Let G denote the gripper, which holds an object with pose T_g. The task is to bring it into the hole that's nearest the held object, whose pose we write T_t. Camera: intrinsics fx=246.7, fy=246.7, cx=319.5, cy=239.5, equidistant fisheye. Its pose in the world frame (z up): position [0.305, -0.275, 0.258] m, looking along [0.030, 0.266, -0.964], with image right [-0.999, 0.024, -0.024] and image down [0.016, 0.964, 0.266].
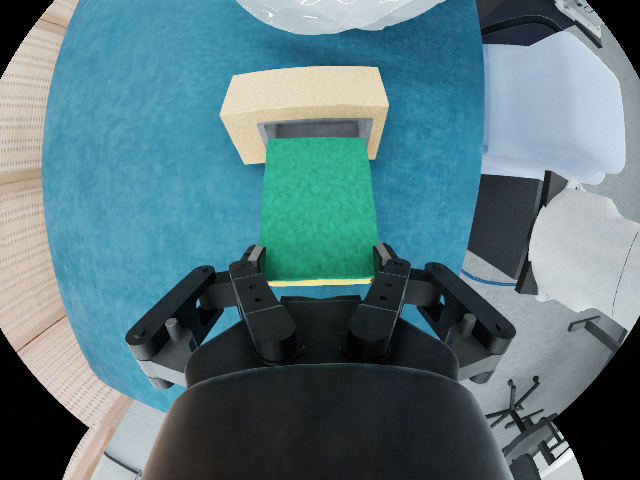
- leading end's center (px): (316, 150)
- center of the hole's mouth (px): (315, 137)
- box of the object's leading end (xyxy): [267, 136, 364, 163]
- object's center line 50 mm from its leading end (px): (317, 209)
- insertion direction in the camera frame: [-0.01, -0.95, 0.30]
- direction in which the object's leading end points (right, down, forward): [-0.02, -0.95, 0.31]
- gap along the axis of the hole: 6.5 mm
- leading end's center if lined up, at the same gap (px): (315, 144)
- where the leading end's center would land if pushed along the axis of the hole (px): (316, 143)

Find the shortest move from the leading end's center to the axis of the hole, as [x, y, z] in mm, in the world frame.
[-0.2, -4.0, 6.2]

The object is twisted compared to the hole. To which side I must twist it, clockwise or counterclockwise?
Counterclockwise

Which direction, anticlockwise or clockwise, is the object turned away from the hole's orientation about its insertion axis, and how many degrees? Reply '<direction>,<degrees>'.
clockwise,3

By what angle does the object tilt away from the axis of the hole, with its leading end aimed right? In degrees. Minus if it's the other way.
-1

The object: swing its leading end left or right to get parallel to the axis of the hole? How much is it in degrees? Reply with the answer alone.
right, 1 degree

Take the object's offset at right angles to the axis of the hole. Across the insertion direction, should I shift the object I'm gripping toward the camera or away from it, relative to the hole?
I should shift it toward the camera.

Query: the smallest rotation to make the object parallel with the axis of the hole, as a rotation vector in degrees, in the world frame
[0, 0, 0]

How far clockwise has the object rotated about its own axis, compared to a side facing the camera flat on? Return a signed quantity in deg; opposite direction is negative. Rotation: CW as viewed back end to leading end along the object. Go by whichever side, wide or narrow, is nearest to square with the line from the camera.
1

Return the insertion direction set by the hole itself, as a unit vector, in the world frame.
[0.01, -0.84, -0.54]

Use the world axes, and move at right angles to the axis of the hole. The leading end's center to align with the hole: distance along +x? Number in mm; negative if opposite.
-0.2
